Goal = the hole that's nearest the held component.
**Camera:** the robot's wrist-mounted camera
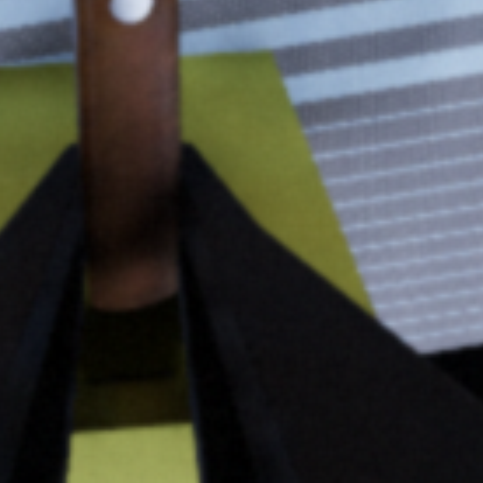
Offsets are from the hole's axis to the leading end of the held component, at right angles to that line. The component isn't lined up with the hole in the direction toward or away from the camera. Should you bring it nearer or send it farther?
Nearer
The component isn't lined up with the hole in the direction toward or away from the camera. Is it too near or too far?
Too far
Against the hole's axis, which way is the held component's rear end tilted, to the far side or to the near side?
far side
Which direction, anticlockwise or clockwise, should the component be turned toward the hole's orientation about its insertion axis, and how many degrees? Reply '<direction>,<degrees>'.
clockwise,8.8
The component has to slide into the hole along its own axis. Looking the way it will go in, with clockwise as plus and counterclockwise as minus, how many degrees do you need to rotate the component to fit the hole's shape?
+8.8°
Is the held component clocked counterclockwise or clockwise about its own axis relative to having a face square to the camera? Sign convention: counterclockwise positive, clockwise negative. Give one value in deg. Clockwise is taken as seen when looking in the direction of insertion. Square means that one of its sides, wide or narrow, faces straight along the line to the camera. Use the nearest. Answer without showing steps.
9.6
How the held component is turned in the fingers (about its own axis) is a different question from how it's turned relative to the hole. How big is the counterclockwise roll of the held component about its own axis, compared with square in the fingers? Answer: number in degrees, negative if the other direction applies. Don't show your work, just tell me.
10.8
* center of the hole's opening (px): (126, 329)
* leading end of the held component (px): (131, 285)
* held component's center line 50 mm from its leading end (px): (124, 55)
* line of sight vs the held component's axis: 37.5°
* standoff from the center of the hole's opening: 2 mm
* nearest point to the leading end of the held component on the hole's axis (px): (125, 320)
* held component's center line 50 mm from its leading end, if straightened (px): (118, 72)
